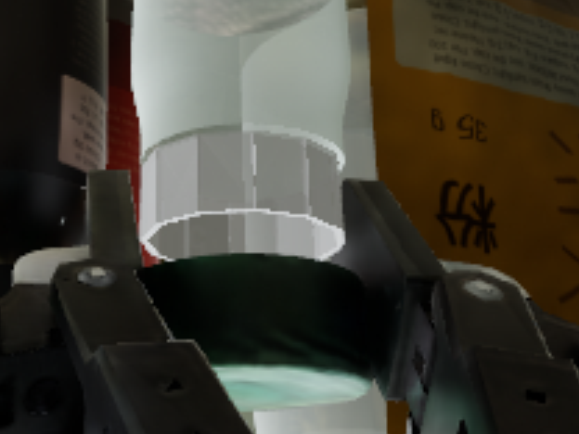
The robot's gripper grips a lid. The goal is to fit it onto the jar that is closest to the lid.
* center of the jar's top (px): (242, 242)
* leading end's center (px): (238, 288)
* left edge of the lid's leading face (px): (117, 292)
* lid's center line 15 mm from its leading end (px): (243, 377)
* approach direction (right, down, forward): [0.05, -0.91, 0.42]
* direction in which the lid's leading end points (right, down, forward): [0.02, -0.90, 0.43]
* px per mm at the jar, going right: 5.7
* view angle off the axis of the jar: 72°
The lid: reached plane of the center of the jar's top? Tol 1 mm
no
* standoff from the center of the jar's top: 9.2 mm
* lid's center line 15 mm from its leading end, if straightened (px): (240, 378)
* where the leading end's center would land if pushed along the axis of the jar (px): (237, 237)
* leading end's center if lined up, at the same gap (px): (243, 293)
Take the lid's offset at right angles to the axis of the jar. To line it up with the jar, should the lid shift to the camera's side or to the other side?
the other side
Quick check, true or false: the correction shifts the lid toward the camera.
False
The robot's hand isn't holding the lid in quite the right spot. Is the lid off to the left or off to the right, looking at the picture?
It's off to the left.
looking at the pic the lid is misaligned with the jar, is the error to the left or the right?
to the left
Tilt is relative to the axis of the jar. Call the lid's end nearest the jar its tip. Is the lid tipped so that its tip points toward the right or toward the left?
Its tip points toward the left.
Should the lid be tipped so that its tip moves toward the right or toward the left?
Its tip should move toward the right.
